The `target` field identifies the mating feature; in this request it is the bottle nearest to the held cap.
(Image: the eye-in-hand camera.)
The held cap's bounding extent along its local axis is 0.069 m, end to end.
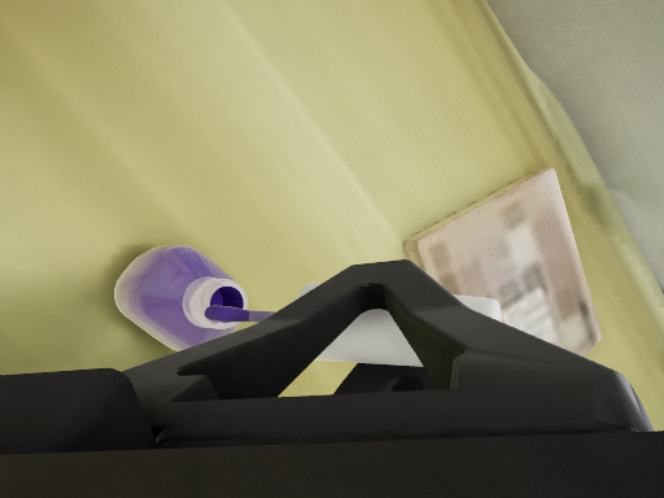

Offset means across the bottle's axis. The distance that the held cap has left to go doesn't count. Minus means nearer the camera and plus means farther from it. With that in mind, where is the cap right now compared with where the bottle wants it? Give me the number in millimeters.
-5.6 mm
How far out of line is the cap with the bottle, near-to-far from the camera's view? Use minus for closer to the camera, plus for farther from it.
-5.6 mm
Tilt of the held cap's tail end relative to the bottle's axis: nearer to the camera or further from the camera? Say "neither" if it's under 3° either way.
Further
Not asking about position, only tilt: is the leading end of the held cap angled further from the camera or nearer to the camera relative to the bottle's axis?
Nearer
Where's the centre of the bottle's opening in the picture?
[227, 304]
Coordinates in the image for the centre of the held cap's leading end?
[207, 312]
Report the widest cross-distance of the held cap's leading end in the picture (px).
16
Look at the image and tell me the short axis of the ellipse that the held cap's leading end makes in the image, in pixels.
10
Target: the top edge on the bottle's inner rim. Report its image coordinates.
[229, 286]
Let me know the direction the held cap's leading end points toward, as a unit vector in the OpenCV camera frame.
[-0.91, -0.02, 0.41]
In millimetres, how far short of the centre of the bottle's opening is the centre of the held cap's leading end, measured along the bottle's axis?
2.0 mm
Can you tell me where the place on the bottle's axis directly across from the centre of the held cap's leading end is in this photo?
[230, 304]
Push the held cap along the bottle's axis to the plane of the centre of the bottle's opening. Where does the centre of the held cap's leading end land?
[204, 312]
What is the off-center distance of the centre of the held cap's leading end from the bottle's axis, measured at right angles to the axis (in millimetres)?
6.2
